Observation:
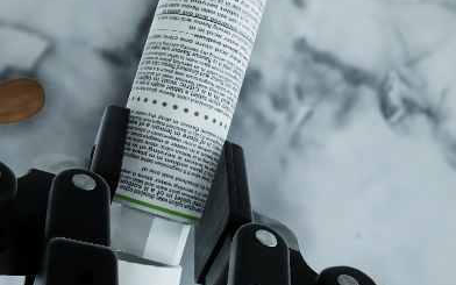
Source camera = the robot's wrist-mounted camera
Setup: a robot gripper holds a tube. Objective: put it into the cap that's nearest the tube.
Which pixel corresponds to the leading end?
[137, 252]
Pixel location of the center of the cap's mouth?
[129, 257]
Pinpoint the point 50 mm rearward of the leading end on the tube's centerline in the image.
[190, 77]
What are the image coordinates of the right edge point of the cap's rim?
[175, 265]
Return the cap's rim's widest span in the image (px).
93 px
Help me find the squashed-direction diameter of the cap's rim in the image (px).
9 px
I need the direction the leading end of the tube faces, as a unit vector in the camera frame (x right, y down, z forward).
[-0.29, 0.95, -0.11]
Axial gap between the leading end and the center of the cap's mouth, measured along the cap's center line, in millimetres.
2 mm
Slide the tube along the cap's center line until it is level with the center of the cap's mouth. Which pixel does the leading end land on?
[136, 258]
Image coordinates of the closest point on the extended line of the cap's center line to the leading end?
[130, 251]
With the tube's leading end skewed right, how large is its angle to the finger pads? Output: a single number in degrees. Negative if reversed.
1
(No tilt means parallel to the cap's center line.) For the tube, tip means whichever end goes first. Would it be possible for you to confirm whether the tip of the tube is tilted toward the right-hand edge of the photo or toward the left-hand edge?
It is tilted toward the left-hand edge.
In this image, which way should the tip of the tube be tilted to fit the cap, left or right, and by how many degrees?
Right, 6 degrees
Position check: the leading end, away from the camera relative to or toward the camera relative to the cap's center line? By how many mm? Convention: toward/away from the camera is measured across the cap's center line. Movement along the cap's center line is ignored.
Unclear from this view: somewhere between 6 mm toward and 8 mm away. A closer look or another angle would help.
